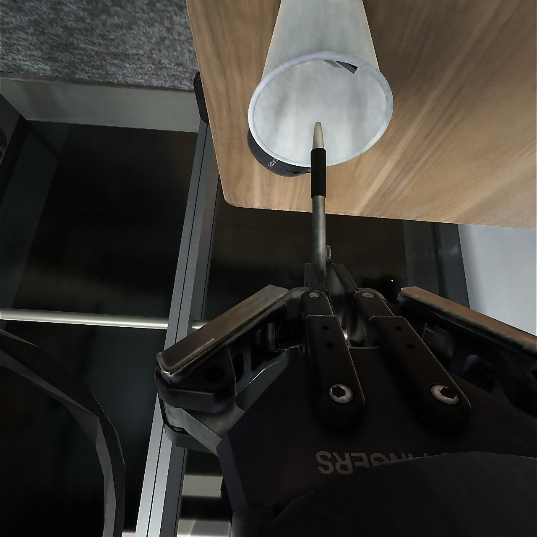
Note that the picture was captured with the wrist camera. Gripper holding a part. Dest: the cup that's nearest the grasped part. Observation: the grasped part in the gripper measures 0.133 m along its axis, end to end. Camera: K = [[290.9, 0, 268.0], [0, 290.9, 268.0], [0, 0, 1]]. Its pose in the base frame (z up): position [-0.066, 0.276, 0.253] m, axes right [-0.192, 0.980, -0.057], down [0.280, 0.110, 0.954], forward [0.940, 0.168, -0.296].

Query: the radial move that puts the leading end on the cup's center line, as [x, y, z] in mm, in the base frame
[1.4, 0.2, 0.0]
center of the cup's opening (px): (317, 124)
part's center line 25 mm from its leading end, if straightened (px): (317, 157)
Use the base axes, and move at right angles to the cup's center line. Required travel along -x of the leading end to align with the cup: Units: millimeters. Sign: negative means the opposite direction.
-1.4
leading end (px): (317, 123)
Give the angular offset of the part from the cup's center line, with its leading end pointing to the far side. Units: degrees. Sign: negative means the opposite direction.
-11
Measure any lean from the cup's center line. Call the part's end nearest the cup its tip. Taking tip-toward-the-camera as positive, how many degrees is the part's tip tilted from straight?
11 degrees
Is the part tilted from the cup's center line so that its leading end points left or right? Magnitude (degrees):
1° left
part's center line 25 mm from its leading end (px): (318, 161)
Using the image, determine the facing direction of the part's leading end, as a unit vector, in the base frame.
[-0.17, -0.08, -0.98]
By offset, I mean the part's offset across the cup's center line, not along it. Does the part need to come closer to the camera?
No.
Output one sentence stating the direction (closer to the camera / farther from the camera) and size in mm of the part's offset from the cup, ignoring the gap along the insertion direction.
The part is 1.4 mm closer to the camera.
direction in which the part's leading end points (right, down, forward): [0.01, -0.99, 0.12]
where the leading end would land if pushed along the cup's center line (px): (317, 122)
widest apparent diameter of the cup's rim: 134 px
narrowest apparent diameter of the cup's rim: 103 px
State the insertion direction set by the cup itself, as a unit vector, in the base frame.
[0.00, 0.00, -1.00]
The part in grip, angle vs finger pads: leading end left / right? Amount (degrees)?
0°
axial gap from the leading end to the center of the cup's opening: 1.1 mm
